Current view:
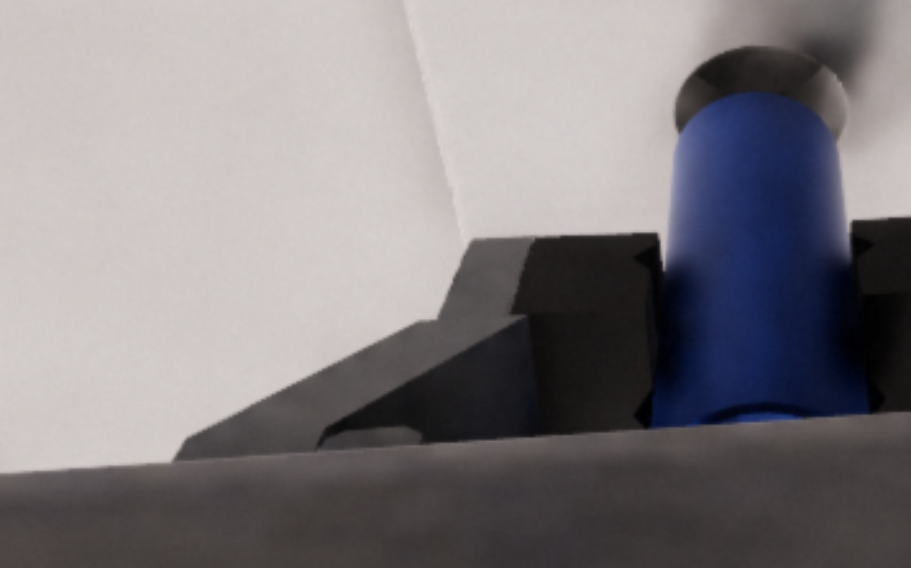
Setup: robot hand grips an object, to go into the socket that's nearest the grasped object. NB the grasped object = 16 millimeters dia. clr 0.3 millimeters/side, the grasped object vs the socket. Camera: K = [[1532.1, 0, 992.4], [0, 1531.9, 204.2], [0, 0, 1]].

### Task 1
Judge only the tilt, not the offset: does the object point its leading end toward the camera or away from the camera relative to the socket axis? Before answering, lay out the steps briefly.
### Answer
Leading end at [757, 164]
30 mm back along its center line: [760, 341]
If it were straight, that would be at [771, 400]
The difference has a component of 52.8 px toward the camera
At about 8.12 px/mm, that's 52.8 / 8.12 = 6.5 mm
Its back end leans asin(6.5 / 30) = 13° that way, so its leading end points away from the camera
=> away
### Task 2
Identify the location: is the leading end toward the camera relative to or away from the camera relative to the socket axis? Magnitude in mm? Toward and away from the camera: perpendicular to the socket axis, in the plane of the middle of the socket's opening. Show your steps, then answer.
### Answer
Leading end at [757, 164], socket at [762, 114]
Gap along the axis ≈ 5.6 mm
Pushed straight in, it lands at [754, 127]
Its miss has a component of 12.0 px away from the camera
Scale that way ≈ 7.78 px/mm
Offset = 12.0 / 7.78 = 1.5 mm
=> away, 1.5 mm
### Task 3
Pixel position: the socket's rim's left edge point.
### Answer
[675, 119]
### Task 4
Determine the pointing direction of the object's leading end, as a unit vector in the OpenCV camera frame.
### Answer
[-0.14, -0.50, 0.85]
